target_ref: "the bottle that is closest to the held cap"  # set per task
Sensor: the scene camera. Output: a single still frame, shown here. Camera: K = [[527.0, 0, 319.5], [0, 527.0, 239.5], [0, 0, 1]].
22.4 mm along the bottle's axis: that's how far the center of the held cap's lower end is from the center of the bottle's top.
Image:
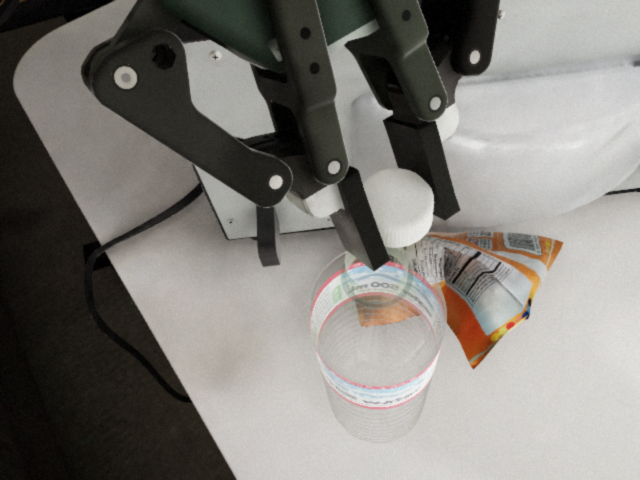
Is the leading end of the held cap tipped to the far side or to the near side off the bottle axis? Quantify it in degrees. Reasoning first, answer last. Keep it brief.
If it were straight, the held cap would be seen about 34° from end-on
It's seen about 34° from end-on
Its back end leans 34 - 34 = 0°
Answer: 0°
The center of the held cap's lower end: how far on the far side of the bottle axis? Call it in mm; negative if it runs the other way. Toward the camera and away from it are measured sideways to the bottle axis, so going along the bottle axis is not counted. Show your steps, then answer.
Leading end at (394,215), bottle at (376,274)
Gap along the axis ≈ 22.4 mm
Pushed straight on, it lands at (392,245)
Its miss has a component of 28.8 px to the far side
Scale that way ≈ 2.21 px/mm
Offset = 28.8 / 2.21 = 13.0 mm
Answer: 13.0
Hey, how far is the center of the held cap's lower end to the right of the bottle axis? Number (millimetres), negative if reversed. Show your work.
Leading end at (394,215), bottle at (376,274)
Gap along the axis ≈ 22.4 mm
Pushed straight on, it lands at (392,245)
Its miss has a component of 15.3 px right
Scale that way ≈ 2.54 px/mm
Offset = 15.3 / 2.54 = 6.0 mm
Answer: 6.0
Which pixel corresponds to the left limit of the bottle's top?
(340,272)
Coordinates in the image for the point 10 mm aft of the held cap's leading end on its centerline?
(394,199)
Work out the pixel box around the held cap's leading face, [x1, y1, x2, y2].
[356, 184, 432, 247]
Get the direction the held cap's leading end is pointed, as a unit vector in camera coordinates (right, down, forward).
[0.10, 0.51, 0.85]
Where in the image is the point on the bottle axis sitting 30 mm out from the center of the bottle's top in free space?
(376,233)
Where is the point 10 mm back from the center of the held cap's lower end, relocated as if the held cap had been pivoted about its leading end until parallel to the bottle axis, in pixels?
(395,199)
